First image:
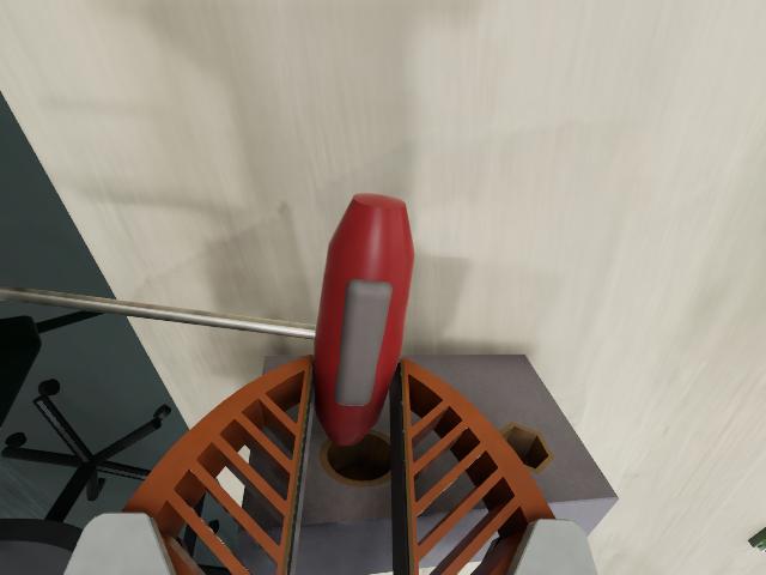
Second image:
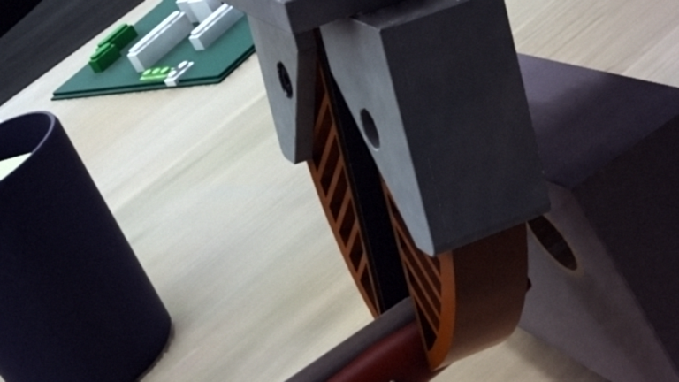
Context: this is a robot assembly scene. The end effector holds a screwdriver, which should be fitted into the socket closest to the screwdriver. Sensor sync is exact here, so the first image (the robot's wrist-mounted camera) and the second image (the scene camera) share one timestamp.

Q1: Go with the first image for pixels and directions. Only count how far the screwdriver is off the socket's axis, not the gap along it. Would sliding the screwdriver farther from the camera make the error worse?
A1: No
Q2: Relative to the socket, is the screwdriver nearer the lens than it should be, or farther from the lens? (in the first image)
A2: Nearer
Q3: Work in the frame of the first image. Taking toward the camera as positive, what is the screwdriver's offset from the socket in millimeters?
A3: 1.7 mm
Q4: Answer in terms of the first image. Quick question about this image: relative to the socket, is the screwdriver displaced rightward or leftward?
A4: It's displaced leftward.
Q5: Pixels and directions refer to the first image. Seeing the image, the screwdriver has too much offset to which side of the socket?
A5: The left
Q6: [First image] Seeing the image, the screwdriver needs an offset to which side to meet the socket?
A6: The right
